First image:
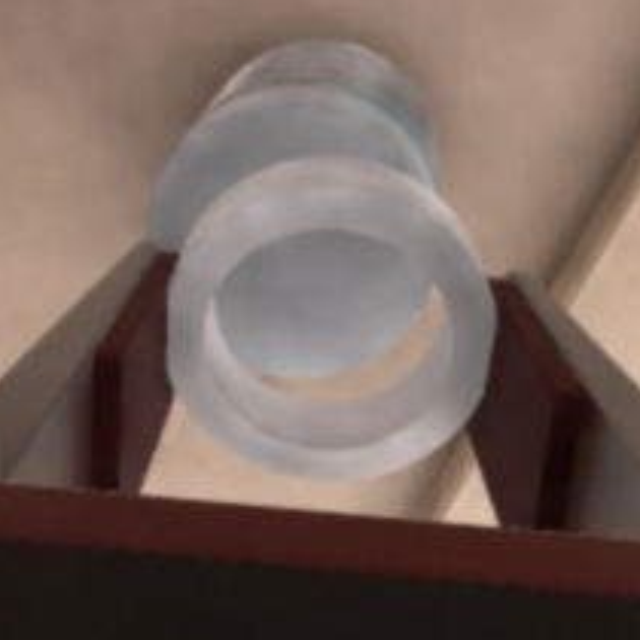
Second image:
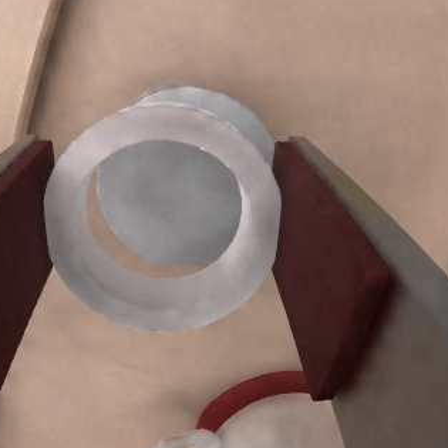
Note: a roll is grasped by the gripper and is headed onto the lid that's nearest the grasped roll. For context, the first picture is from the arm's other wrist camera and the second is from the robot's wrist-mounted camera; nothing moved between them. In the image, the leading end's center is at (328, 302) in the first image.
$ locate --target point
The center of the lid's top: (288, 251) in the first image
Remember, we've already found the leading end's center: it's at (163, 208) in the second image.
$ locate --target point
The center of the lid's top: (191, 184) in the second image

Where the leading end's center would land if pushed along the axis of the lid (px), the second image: (159, 186)
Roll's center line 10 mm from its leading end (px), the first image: (327, 335)
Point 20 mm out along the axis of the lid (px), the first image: (271, 305)
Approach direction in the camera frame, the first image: [0.15, -0.42, 0.90]
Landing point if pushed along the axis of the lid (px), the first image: (337, 255)
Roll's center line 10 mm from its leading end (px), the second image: (162, 226)
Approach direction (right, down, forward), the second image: [-0.05, -0.28, 0.96]
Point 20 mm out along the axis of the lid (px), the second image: (202, 210)
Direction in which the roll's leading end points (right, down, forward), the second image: [0.03, -0.28, 0.96]
